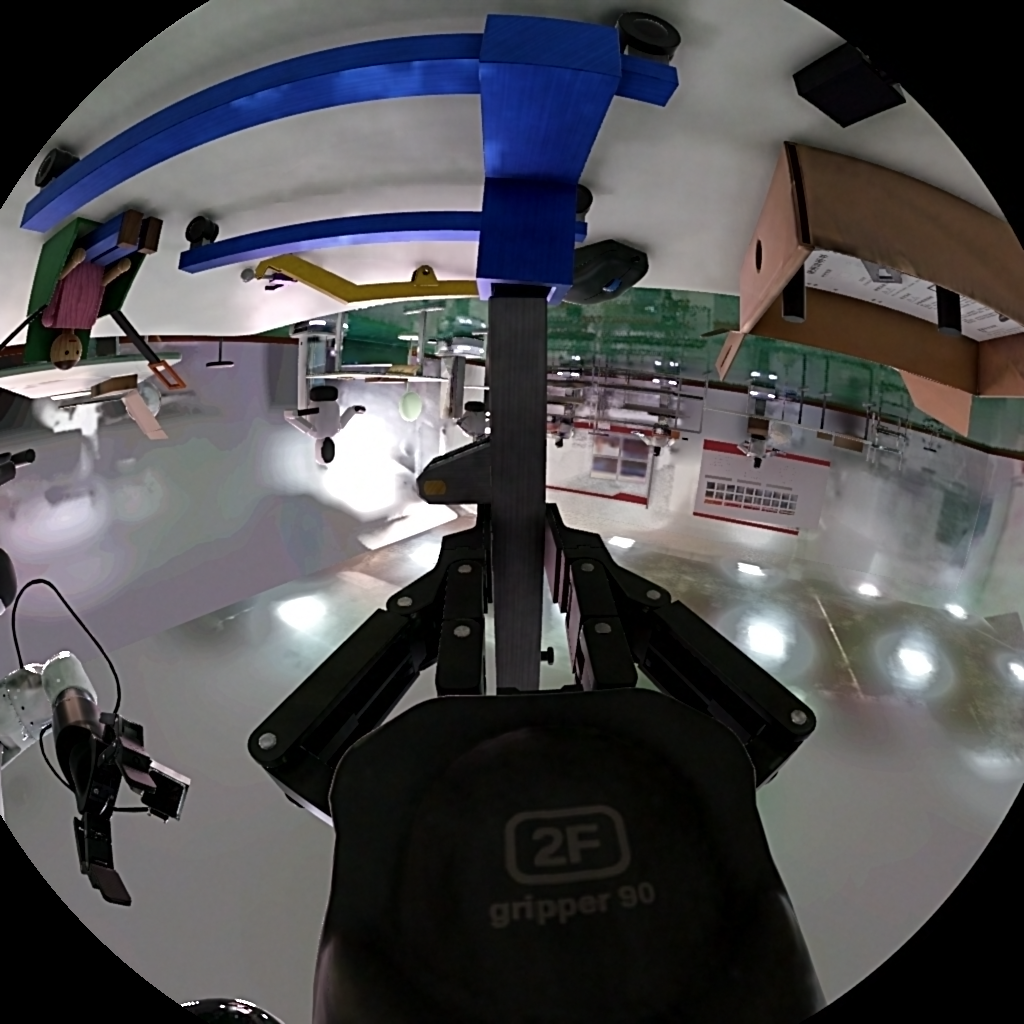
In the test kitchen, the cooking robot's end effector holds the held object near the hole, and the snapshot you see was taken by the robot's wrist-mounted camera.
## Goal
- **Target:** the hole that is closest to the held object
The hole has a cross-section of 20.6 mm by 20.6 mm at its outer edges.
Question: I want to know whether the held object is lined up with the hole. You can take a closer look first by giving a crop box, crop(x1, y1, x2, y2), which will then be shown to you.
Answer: crop(360, 230, 610, 480)
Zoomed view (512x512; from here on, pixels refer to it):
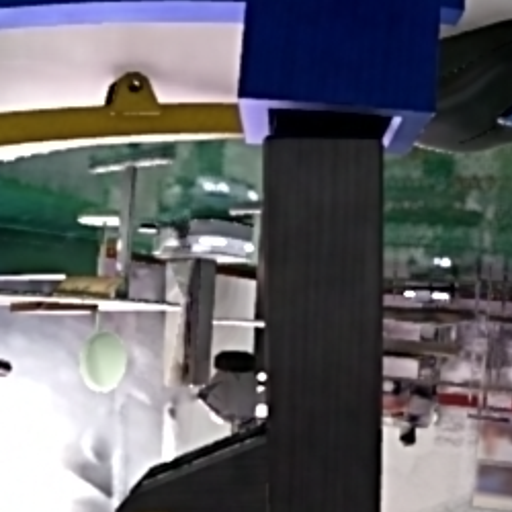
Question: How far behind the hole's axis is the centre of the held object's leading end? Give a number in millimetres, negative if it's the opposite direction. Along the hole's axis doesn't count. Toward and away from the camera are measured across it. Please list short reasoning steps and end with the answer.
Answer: Leading end at (320, 144), hole at (331, 128)
Gap along the axis ≈ 3.8 mm
Pushed straight in, it lands at (322, 124)
Its miss has a component of 2.7 px toward the viewer
Scale that way ≈ 1.41 px/mm
Offset = 2.7 / 1.41 = 1.9 mm
=> -1.9
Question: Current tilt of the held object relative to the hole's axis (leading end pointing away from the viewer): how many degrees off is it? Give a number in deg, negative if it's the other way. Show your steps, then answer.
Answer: If it were straight, the held object would be seen about 76° from end-on
It's seen about 79° from end-on
Its back end leans 79 - 76 = 3° away from the viewer, so its leading end points toward the viewer
=> -3
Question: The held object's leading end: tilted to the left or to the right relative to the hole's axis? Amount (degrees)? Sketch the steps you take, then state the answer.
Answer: Leading end at (320, 144)
50 mm back along its center line: (321, 419)
If it were straight, that would be at (302, 420)
The difference has a component of 19.1 px to the right
At about 5.58 px/mm, that's 19.1 / 5.58 = 3.4 mm
Its back end leans asin(3.4 / 50) = 4° that way, so its leading end points to the left
=> Left, 4°
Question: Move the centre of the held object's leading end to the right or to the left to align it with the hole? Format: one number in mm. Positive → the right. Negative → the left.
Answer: +1.7
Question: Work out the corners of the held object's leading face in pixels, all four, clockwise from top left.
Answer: (262, 134), (384, 135), (371, 154), (264, 154)
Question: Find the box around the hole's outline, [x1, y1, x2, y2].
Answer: [270, 108, 398, 146]
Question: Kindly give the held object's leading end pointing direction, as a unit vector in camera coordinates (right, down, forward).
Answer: [0.00, -0.95, -0.33]
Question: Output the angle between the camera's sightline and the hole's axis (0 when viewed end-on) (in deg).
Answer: 75°
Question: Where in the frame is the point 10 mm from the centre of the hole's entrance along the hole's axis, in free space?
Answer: (327, 180)
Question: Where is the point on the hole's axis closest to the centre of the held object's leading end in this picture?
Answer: (329, 147)
